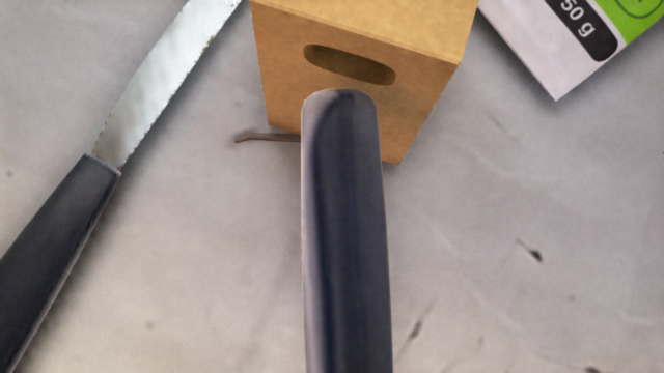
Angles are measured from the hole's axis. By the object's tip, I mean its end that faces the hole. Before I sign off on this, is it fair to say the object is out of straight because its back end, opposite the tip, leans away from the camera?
Yes

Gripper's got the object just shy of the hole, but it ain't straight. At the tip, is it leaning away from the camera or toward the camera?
Toward

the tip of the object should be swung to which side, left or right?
right

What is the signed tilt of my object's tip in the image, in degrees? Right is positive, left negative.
-20°
